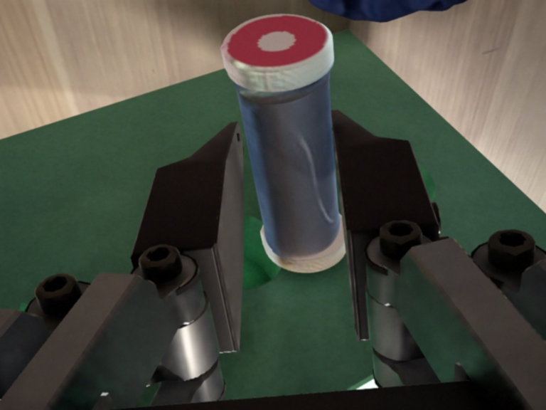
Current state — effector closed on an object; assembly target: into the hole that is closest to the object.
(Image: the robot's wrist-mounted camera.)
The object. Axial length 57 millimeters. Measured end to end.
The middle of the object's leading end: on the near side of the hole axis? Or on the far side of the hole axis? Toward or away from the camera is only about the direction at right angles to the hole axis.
Near side
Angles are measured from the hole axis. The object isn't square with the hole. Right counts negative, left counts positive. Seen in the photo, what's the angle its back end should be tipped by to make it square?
-11°
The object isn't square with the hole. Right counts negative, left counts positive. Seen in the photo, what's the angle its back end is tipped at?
11°
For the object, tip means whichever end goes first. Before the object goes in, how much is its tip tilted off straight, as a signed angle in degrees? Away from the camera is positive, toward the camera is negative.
-5°
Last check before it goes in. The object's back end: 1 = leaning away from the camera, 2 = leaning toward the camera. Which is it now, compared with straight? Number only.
1
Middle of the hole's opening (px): [237, 250]
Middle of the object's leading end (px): [305, 243]
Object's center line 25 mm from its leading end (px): [297, 165]
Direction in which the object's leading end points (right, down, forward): [0.10, 0.71, 0.69]
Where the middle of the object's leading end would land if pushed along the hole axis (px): [301, 266]
